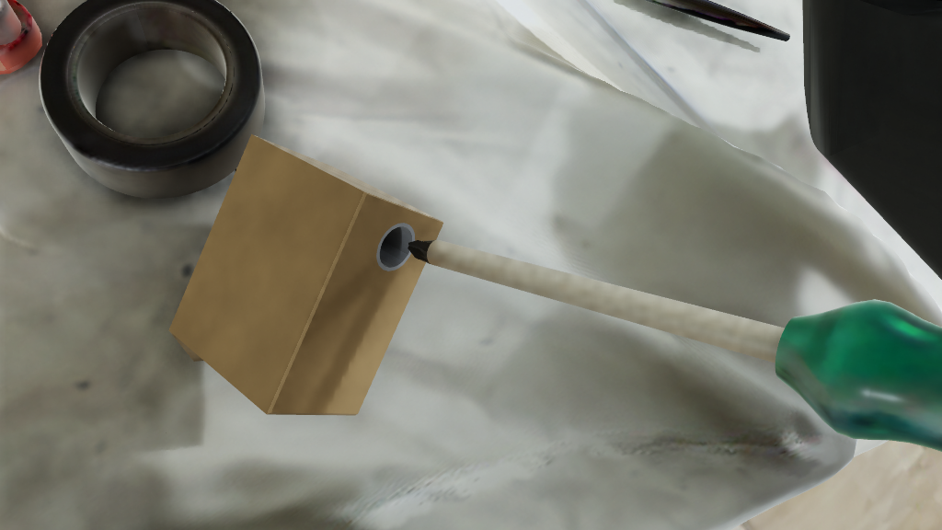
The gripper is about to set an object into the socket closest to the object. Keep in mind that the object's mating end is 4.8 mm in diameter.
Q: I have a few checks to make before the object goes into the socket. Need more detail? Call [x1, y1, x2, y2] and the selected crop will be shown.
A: [320, 130, 540, 350]
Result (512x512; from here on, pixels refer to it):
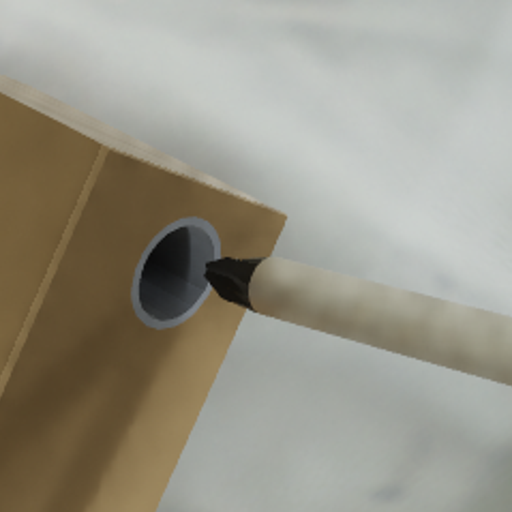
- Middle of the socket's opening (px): [177, 273]
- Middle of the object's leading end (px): [209, 269]
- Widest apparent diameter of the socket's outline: 102 px
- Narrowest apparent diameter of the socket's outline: 65 px
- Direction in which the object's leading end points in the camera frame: [-0.74, -0.21, 0.65]
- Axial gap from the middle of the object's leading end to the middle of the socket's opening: 2.0 mm
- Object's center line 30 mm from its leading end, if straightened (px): [493, 423]
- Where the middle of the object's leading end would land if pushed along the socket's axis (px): [193, 260]
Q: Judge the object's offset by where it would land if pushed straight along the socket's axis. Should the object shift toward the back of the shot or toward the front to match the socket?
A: Toward the front
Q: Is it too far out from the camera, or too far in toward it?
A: Too far out from the camera, 1.0 mm.
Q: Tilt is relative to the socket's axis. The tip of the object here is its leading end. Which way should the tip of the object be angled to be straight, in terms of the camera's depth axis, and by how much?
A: Toward the camera, 7°
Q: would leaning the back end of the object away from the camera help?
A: yes
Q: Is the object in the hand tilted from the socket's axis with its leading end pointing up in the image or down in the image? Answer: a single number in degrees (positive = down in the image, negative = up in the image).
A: +9
